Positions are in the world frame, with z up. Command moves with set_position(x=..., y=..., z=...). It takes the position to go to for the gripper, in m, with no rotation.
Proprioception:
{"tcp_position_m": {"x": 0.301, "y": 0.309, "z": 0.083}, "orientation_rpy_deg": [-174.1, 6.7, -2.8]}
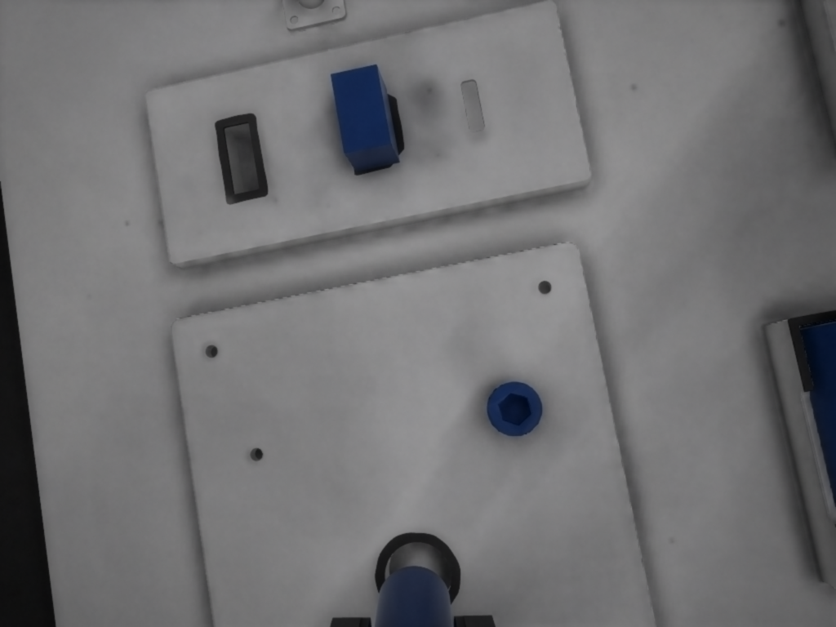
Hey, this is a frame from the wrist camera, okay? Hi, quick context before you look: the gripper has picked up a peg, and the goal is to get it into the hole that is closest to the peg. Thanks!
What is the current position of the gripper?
{"x": 0.301, "y": 0.309, "z": 0.083}
